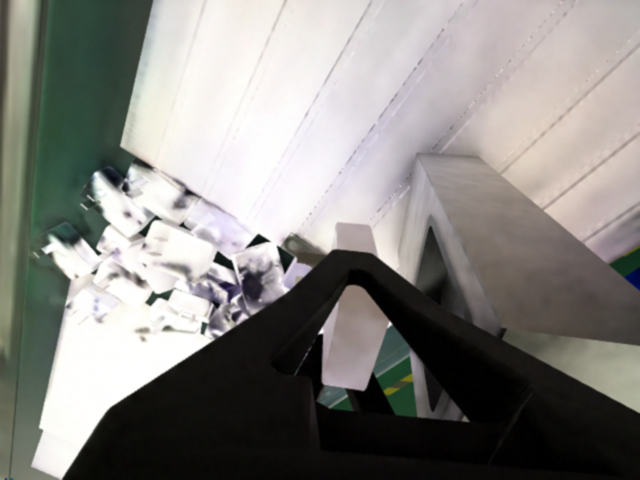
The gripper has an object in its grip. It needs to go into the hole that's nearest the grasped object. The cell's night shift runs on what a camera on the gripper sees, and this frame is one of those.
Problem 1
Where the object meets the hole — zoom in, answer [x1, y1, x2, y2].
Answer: [280, 140, 610, 470]
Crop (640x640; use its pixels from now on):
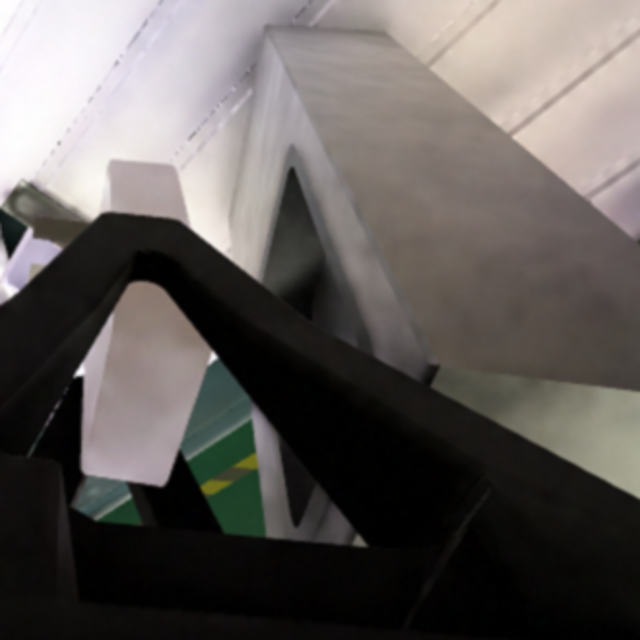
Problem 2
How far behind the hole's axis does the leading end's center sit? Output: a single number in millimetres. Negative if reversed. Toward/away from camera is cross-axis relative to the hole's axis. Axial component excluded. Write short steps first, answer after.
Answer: Leading end at (170, 306), hole at (292, 324)
Gap along the axis ≈ 23.0 mm
Pushed straight in, it lands at (292, 321)
Its miss has a component of 0.2 px away from the viewer
Scale that way ≈ 1.4 px/mm
Offset = 0.2 / 1.4 = 0.1 mm
So: 0.1
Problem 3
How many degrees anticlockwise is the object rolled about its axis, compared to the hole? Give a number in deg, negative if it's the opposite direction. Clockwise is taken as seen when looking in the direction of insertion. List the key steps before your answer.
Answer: Across its leading end, its midline runs from (151, 373) to (192, 226)
Matched to the hole, that would run from (151, 372) to (192, 227)
So it's rolled about 1° anticlockwise
So: 1
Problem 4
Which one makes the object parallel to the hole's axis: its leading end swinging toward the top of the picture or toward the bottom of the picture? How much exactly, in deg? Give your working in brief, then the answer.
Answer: Leading end at (170, 306)
10 mm back along its center line: (119, 300)
If it were straight, that would be at (119, 300)
The difference has a component of 0.0 px toward the bottom of the picture
At about 5.18 px/mm, that's 0.0 / 5.18 = 0.0 mm
Its rear end leans asin(0.0 / 10) = 0° that way
So: 0°
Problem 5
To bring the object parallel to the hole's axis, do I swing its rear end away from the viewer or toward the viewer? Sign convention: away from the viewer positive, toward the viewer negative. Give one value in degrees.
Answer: 10
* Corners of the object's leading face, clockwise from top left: (175, 158), (220, 335), (163, 496), (143, 290)
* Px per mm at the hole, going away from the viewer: 1.4
